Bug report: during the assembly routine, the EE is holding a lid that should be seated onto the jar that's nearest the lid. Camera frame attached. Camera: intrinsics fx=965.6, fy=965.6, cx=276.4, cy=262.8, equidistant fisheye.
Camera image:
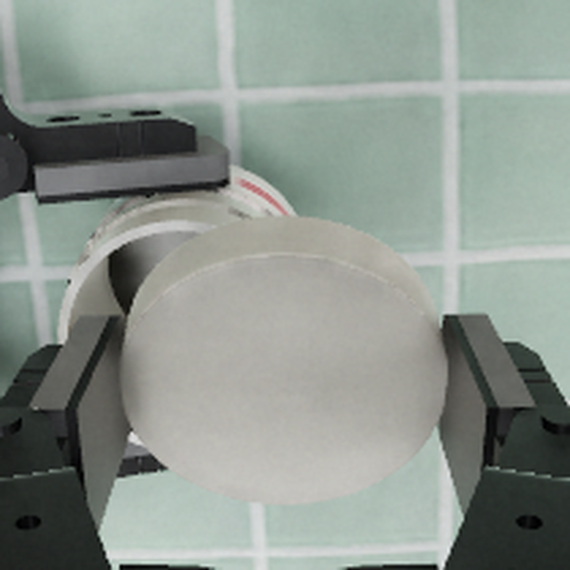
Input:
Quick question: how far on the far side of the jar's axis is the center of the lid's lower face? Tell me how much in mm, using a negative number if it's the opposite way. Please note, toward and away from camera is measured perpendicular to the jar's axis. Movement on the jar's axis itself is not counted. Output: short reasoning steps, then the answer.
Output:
Leading end at x=283, y=350, jar at x=183, y=343
Gap along the axis ≈ 9.8 mm
Pushed straight on, it lands at x=283, y=328
Its miss has a component of 28.2 px nearer to the camera
Scale that way ≈ 5.17 px/mm
Offset = 28.2 / 5.17 = 5.5 mm
Final answer: -5.5
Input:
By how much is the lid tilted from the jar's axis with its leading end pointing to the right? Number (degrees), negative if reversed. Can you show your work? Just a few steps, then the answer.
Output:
Leading end at x=283, y=350
10 mm back along its center line: x=283, y=389
If it were straight, that would be at x=283, y=375
The difference has a component of 1.9 px to the right
At about 6.27 px/mm, that's 1.9 / 6.27 = 0.3 mm
Its tail end leans asin(0.3 / 10) = 2° that way, so its leading end points to the left
Final answer: -2
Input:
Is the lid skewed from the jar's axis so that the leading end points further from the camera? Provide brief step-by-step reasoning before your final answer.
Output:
If it were straight, the lid would be seen about 23° from end-on
It's seen about 39° from end-on
Its tail end leans 39 - 23 = 16° further from the camera, so its leading end points nearer to the camera
Final answer: No
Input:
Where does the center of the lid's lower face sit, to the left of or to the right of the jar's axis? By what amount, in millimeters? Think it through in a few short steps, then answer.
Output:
Leading end at x=283, y=350, jar at x=183, y=343
Gap along the axis ≈ 9.8 mm
Pushed straight on, it lands at x=283, y=328
Its miss has a component of 97.9 px to the right
Scale that way ≈ 5.61 px/mm
Offset = 97.9 / 5.61 = 17.5 mm
Final answer: 17.5 mm right
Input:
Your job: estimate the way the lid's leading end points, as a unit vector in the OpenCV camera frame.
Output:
[0.01, -0.55, 0.83]
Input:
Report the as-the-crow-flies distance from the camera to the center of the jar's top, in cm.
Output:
17.4 cm
